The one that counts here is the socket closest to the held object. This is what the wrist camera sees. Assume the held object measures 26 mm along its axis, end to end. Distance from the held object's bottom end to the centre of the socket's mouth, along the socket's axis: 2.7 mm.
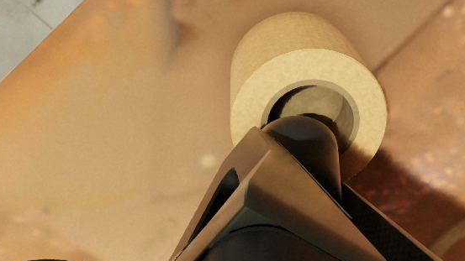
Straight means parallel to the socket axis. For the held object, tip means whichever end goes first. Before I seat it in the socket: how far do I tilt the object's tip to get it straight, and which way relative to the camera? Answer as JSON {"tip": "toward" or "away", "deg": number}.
{"tip": "away", "deg": 4.8}
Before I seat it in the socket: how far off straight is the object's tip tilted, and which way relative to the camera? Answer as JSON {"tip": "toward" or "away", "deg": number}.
{"tip": "toward", "deg": 4.8}
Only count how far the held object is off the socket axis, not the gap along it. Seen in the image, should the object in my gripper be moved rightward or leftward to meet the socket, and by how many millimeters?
Rightward, 5.7 mm
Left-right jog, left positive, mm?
-5.7 mm
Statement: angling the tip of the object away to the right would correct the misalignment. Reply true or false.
false
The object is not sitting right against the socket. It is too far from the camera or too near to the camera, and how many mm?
Too far from the camera, by 4.4 mm.
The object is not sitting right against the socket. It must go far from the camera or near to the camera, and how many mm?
Near to the camera, by 4.4 mm.
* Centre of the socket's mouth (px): (310, 124)
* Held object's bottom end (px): (295, 148)
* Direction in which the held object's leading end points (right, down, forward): [-0.05, -0.47, 0.88]
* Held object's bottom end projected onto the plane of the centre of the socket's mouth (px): (294, 144)
